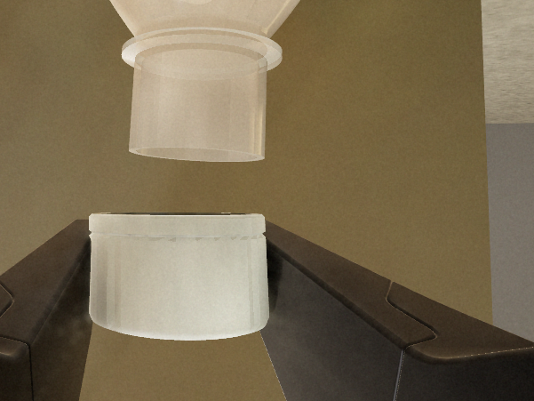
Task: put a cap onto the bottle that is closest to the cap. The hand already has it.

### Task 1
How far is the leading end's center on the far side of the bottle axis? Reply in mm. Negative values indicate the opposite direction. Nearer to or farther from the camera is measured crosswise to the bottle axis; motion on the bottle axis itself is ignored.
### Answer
2

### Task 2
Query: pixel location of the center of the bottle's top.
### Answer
[195, 155]

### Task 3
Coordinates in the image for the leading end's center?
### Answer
[174, 213]

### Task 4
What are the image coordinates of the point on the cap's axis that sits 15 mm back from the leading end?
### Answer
[176, 296]

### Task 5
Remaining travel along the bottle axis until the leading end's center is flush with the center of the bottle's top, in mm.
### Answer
11 mm

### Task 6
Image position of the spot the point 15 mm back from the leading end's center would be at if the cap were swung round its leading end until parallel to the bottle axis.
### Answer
[170, 296]

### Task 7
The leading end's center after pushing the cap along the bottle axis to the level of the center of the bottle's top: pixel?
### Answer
[178, 155]

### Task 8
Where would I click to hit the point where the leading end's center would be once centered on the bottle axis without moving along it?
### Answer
[192, 215]
